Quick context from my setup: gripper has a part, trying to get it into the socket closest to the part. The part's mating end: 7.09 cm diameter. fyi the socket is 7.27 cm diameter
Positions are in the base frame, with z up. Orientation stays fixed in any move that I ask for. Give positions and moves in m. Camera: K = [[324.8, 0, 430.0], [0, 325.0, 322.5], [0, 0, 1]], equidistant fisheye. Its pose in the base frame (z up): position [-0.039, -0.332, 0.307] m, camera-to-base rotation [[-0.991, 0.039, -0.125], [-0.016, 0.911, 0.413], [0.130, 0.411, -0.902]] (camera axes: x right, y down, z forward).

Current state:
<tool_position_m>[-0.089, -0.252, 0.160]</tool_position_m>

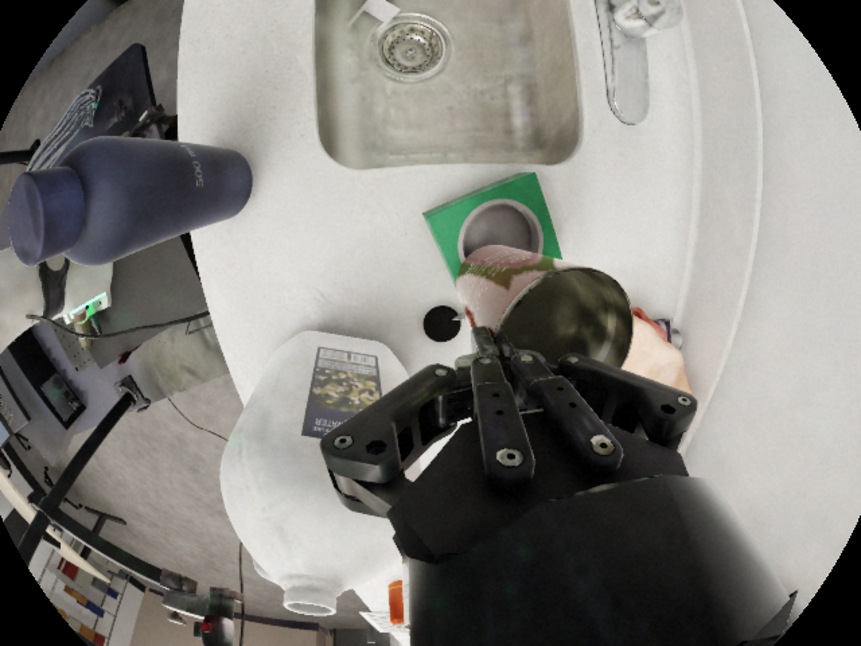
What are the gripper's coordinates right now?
[-0.089, -0.252, 0.160]
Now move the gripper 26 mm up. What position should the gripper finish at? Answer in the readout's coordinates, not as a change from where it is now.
[-0.089, -0.252, 0.186]
